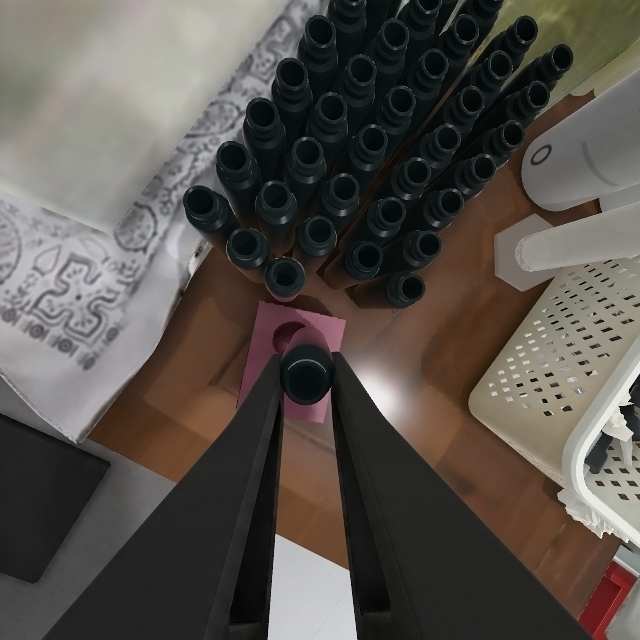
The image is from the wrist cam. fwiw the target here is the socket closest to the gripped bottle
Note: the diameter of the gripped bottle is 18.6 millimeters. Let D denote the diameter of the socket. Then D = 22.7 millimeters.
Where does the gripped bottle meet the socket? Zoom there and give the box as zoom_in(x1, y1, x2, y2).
zoom_in(250, 300, 360, 410)
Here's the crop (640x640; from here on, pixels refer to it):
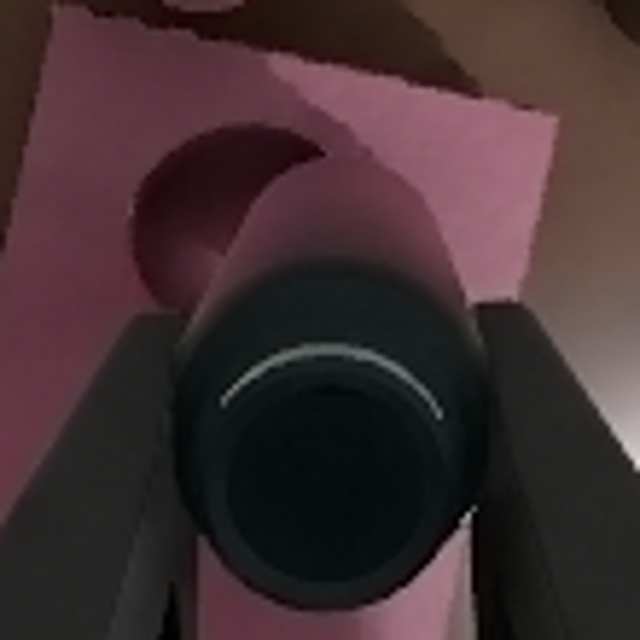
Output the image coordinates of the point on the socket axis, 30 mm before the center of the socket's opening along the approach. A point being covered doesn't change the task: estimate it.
(262, 301)
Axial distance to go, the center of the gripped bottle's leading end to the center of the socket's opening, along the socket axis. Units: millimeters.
Unclear from nearly end-on: about 0 to 15 mm. A side view would help.
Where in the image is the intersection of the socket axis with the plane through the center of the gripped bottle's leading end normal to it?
(249, 251)
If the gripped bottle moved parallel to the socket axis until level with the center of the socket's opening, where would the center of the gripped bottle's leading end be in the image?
(337, 253)
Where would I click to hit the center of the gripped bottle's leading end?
(340, 257)
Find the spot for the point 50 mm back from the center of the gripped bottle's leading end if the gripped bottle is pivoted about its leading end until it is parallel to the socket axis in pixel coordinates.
(426, 378)
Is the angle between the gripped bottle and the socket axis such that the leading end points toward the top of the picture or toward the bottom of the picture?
up
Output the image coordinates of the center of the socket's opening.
(248, 247)
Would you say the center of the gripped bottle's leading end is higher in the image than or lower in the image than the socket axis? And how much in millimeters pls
lower, 0.7 mm
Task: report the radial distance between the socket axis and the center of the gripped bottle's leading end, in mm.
8.3 mm
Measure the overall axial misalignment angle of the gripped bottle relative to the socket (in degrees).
6 deg
